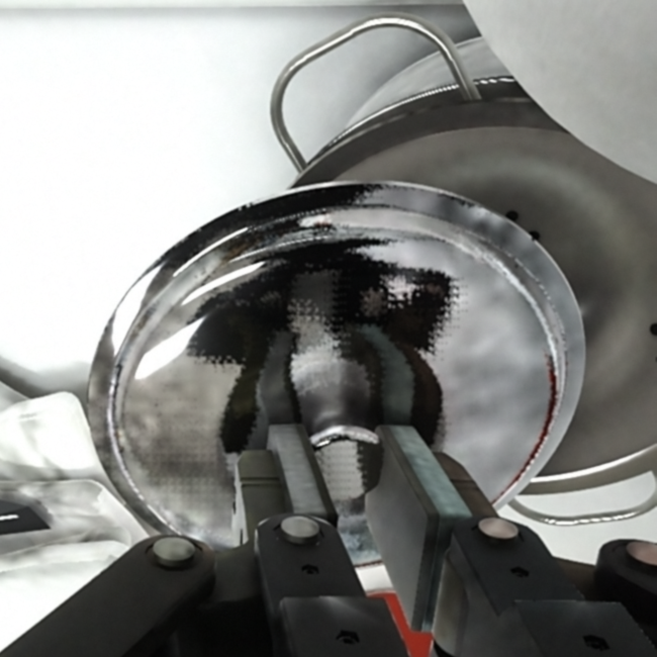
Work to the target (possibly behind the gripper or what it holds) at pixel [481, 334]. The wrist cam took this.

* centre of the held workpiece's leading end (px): (328, 409)
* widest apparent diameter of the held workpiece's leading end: 502 px
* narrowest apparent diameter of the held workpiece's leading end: 383 px
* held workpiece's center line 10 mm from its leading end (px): (336, 441)
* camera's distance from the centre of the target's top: 19.0 cm
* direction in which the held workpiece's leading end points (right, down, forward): [0.02, -0.63, 0.78]
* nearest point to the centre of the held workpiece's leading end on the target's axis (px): (463, 418)
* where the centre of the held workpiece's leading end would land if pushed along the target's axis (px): (355, 330)
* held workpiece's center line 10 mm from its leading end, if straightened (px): (315, 445)
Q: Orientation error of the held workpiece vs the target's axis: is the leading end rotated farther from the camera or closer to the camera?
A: farther
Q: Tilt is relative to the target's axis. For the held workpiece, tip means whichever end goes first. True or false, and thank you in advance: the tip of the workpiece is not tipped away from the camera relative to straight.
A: False
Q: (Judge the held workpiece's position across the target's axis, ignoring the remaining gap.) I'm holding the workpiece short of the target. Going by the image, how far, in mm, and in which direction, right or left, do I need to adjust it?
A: 24.9 mm, right
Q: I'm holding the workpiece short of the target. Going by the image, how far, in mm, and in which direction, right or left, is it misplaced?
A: 24.9 mm, left
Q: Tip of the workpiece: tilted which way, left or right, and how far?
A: 21° to the left
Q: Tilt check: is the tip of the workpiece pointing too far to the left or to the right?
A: left
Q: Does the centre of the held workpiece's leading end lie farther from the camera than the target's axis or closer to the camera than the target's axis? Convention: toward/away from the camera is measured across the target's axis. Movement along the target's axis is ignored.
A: farther
